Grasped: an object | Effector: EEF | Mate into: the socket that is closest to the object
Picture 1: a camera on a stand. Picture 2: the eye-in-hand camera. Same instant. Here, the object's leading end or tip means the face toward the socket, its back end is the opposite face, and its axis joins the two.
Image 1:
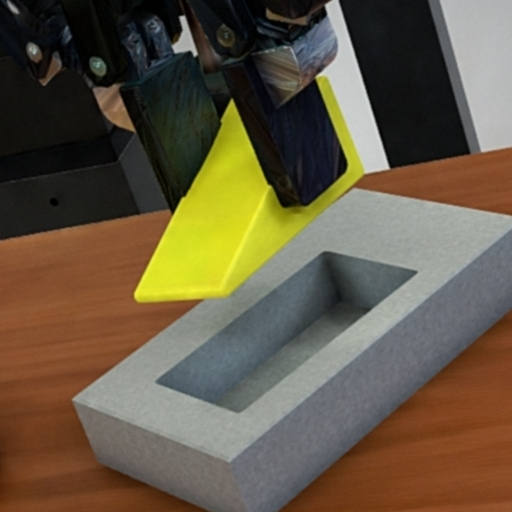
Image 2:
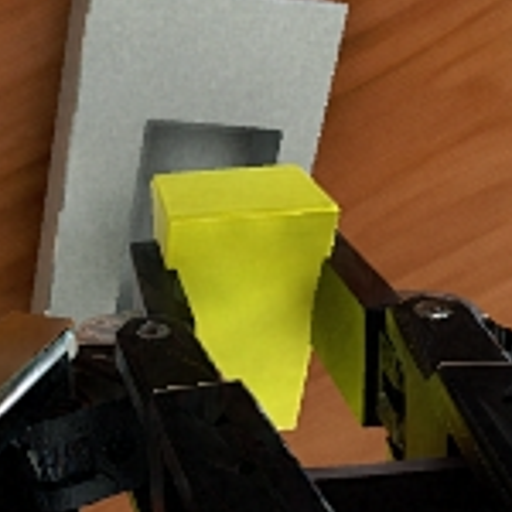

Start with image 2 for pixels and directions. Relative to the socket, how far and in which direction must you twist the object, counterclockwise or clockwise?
Twist it 11° clockwise.
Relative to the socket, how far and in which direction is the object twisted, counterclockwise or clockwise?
It's twisted 11° counterclockwise.
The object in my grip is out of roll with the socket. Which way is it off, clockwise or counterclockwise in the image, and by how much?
Counterclockwise, by 11°.
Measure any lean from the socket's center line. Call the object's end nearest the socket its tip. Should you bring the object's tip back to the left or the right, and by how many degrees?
The left, 8°
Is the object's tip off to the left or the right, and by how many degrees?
The right, 8°
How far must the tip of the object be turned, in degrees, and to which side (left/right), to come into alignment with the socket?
8 degrees, left
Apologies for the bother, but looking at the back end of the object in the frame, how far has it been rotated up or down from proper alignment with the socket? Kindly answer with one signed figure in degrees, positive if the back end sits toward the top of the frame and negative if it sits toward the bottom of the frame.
+2°
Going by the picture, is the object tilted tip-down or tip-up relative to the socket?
tip-down
